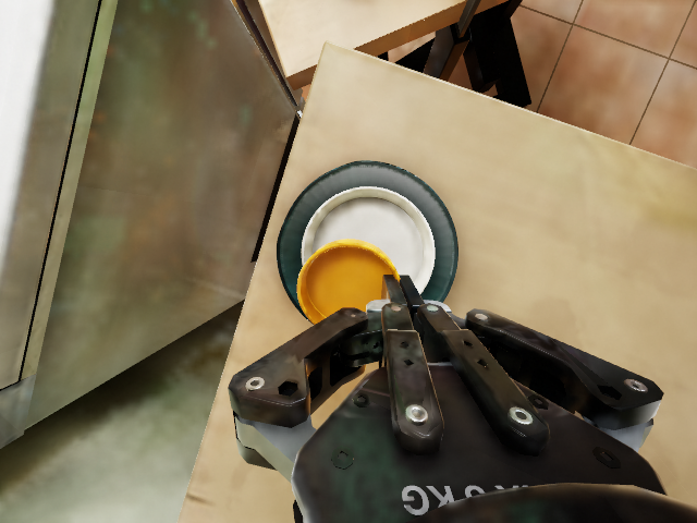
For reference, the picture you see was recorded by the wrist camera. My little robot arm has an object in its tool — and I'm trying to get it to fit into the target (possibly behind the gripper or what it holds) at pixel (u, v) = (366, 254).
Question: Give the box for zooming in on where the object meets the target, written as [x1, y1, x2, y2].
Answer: [210, 140, 540, 470]
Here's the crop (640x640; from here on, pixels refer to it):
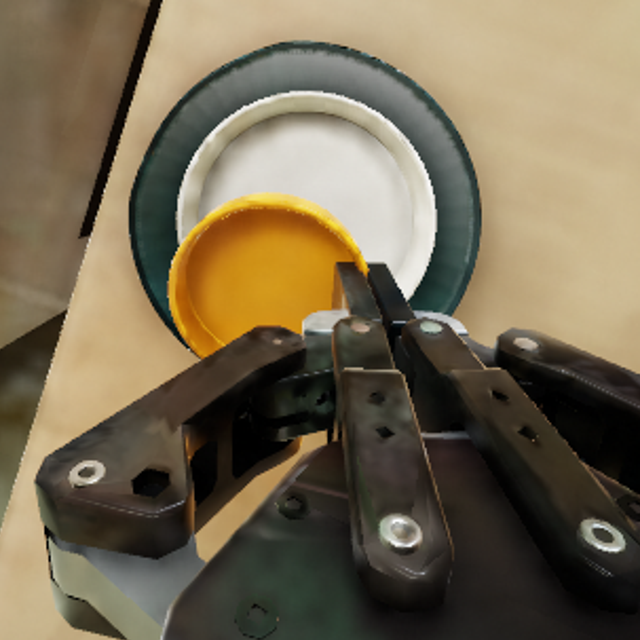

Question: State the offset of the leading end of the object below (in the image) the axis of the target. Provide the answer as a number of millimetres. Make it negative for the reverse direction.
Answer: +14.9

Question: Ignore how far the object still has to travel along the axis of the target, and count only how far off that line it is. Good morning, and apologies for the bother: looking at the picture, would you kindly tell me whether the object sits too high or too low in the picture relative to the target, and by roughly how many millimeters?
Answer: Too low, by 14.9 mm

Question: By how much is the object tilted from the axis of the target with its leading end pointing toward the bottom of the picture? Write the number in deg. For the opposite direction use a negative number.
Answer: -12

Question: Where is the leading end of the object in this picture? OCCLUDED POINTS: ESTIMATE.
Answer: (271, 282)

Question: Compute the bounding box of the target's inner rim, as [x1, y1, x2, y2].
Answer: [182, 99, 426, 341]

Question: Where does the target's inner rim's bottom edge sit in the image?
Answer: (302, 342)

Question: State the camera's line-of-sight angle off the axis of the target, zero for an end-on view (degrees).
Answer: 6°

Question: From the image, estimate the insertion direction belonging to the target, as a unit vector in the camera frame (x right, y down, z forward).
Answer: [0.05, -0.12, 0.99]

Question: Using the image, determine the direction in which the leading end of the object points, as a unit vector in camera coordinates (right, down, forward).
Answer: [0.08, -0.33, 0.94]

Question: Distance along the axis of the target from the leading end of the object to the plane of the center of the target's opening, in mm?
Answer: Unclear from nearly end-on: roughly 23 to 44 mm. A side view would settle it.

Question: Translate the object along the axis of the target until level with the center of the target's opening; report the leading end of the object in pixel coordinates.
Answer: (275, 263)
